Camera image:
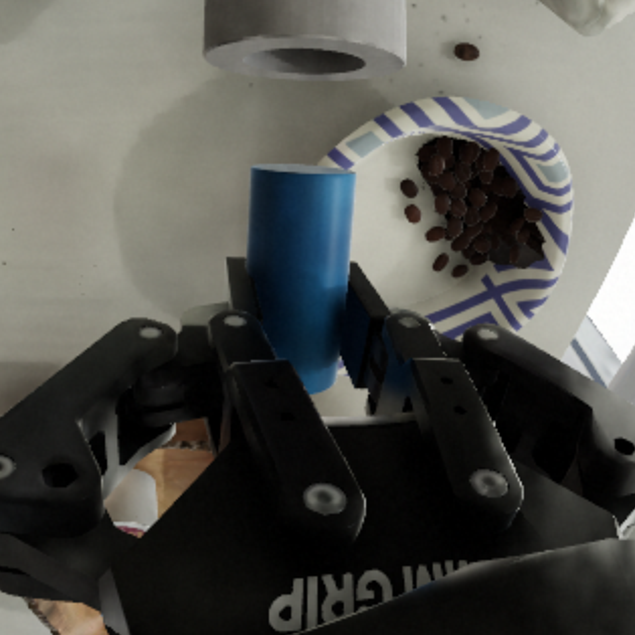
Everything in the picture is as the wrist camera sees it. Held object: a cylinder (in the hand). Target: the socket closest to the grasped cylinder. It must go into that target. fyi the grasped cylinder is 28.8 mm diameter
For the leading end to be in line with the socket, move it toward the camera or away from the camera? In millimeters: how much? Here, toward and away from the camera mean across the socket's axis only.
Hard to tell from this view: probably between 8.0 mm toward and 3.0 mm away. A closer look or another angle would help.
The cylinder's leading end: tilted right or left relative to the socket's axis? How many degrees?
right, 1°
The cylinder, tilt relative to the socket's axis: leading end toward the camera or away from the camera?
toward
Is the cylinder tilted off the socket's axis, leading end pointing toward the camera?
yes
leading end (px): (303, 168)
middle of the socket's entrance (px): (304, 62)
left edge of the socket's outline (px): (243, 61)
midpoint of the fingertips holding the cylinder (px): (287, 290)
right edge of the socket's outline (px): (365, 65)
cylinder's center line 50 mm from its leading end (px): (291, 342)
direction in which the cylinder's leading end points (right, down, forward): [0.03, -0.97, -0.23]
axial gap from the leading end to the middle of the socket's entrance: 28.3 mm
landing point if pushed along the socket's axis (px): (306, 65)
